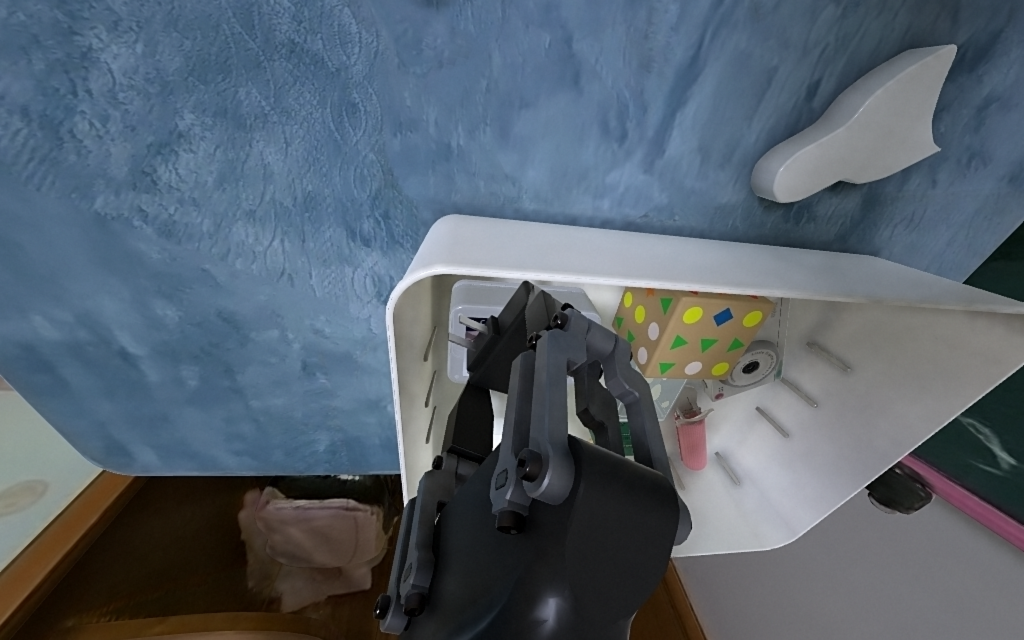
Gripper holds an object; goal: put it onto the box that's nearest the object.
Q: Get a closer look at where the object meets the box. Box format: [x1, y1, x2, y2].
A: [320, 100, 690, 470]
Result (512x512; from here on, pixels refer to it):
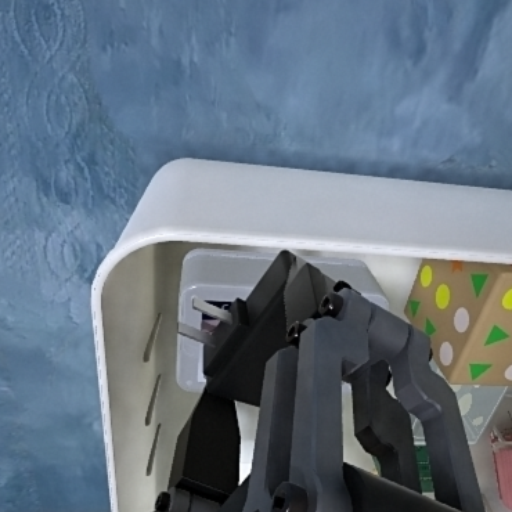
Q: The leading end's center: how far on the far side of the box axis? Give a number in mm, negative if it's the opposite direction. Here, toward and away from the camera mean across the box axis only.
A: -17.9
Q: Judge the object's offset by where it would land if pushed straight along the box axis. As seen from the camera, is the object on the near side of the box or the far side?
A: near
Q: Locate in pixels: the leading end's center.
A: (273, 318)
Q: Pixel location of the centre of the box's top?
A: (280, 347)
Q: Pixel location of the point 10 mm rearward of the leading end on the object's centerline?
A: (276, 333)
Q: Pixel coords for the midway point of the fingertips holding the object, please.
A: (259, 316)
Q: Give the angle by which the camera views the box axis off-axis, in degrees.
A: 40
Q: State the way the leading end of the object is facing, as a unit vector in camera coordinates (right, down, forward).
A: [-0.12, -0.56, 0.82]
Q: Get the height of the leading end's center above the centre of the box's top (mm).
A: 2.3
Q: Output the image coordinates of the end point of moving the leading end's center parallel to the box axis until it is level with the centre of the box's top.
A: (272, 315)
